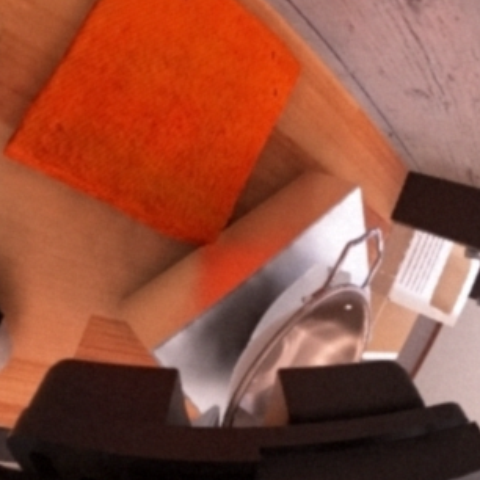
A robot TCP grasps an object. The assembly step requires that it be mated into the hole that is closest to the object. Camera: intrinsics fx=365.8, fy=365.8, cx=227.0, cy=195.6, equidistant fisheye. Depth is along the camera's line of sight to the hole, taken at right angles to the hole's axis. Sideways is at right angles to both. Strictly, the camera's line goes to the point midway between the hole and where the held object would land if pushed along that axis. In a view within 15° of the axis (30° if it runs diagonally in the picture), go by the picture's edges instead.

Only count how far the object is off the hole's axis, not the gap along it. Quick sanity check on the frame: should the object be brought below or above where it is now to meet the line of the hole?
Above

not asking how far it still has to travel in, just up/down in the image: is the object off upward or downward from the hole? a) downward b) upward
a

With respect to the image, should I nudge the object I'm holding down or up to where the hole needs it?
up

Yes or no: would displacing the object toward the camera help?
No

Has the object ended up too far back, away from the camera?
No

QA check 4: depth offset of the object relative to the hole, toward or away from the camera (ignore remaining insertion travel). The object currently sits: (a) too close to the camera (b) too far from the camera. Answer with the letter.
a

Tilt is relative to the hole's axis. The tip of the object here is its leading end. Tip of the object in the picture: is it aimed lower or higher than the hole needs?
lower

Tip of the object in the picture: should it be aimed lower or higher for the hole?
higher
